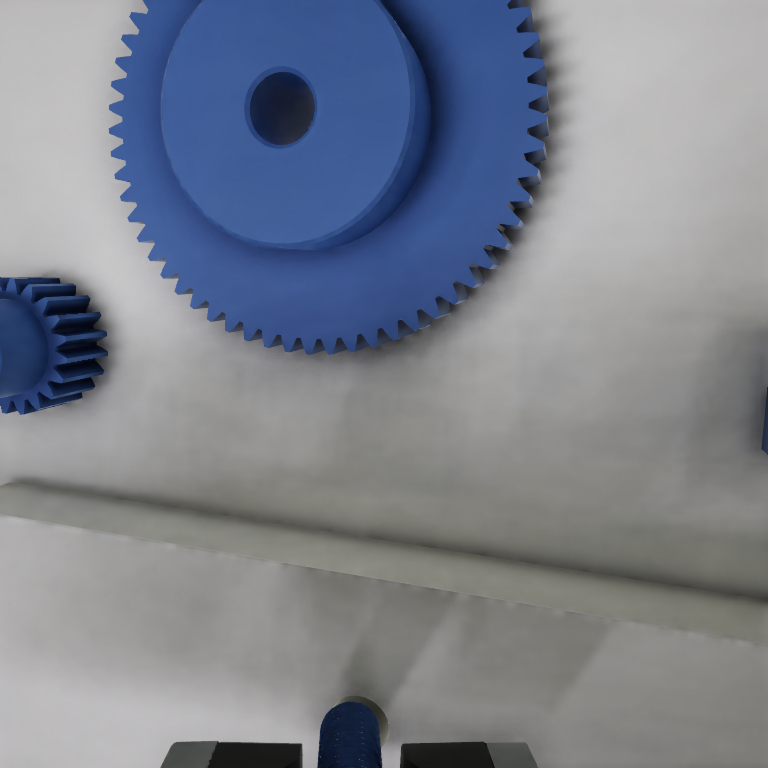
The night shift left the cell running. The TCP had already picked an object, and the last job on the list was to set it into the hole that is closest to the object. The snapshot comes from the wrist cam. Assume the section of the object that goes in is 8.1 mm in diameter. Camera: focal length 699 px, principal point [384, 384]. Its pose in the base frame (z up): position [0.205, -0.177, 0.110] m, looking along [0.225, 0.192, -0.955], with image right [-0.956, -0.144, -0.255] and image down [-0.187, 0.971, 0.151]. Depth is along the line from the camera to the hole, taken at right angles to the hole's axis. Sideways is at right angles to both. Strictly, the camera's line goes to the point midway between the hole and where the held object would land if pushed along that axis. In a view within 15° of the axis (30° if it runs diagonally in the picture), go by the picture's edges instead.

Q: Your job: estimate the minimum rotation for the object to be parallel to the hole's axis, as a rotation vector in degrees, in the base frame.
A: [-10, 16, 0]
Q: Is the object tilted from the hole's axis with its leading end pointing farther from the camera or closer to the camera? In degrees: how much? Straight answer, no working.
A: 14° farther
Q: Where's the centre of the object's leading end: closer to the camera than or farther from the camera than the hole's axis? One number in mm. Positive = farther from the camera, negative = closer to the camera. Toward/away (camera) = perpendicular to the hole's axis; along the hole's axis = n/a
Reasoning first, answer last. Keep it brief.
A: Leading end at [349, 728], hole at [358, 725]
Gap along the axis ≈ 4.6 mm
Pushed straight in, it lands at [359, 708]
Its miss has a component of 14.3 px closer to the camera
Scale that way ≈ 5.88 px/mm
Offset = 14.3 / 5.88 = 2.4 mm
Final answer: -2.4
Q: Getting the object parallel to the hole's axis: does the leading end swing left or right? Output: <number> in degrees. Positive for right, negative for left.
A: 13
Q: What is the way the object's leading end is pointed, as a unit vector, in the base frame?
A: [0.28, 0.17, -0.95]
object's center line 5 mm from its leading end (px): [349, 748]
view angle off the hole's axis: 38°
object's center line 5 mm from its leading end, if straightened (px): [338, 751]
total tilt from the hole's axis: 19°
